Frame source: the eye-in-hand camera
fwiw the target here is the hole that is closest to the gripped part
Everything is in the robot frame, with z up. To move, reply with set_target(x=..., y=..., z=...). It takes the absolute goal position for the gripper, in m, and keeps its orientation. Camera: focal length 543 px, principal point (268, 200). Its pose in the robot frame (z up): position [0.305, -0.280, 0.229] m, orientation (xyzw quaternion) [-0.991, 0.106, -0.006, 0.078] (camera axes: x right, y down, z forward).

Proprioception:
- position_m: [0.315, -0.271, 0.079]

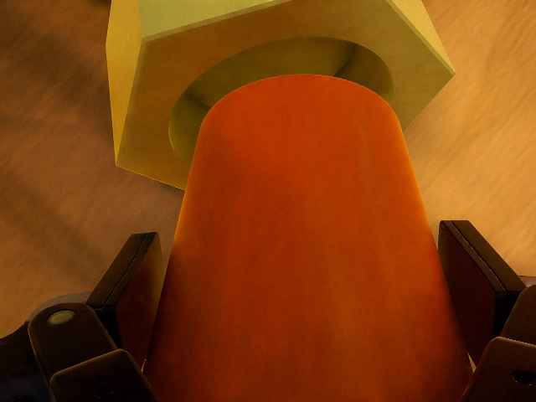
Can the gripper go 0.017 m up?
set_target(x=0.315, y=-0.271, z=0.096)
